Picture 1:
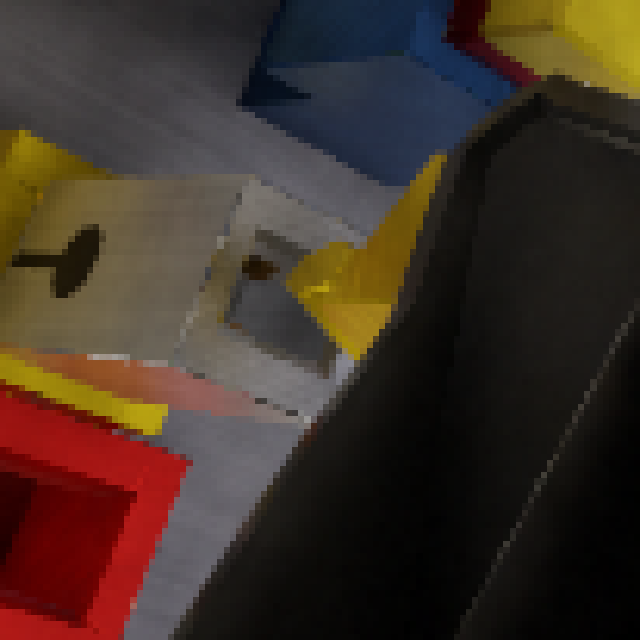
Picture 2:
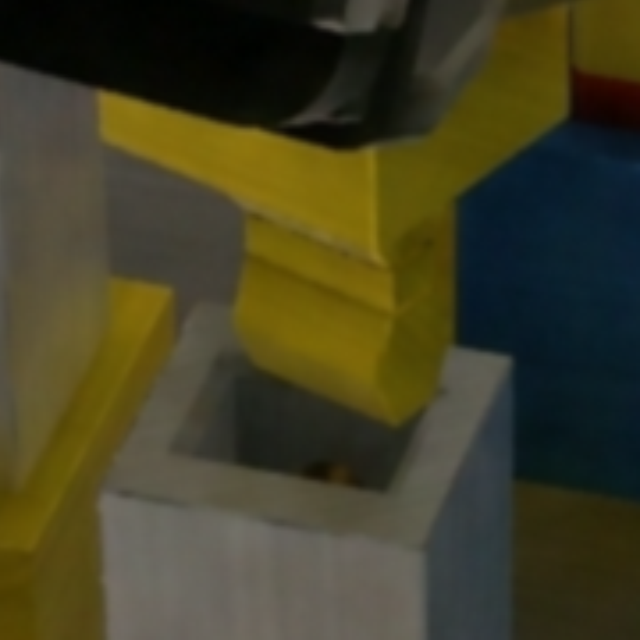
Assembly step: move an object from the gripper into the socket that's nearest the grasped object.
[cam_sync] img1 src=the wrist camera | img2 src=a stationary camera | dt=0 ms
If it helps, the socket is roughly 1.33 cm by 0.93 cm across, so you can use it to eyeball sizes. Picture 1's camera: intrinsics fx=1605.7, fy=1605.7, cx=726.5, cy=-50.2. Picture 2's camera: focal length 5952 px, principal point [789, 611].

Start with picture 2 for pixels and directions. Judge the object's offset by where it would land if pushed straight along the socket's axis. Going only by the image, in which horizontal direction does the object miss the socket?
Rightward
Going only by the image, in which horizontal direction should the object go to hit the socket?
Leftward
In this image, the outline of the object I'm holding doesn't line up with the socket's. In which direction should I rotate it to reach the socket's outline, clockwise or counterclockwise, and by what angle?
Counterclockwise, 21°.
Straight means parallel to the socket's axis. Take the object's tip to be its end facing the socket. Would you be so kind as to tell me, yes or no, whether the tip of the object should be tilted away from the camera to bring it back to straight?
Yes
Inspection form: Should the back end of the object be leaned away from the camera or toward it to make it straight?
The back end should be leaned 3° toward the camera.
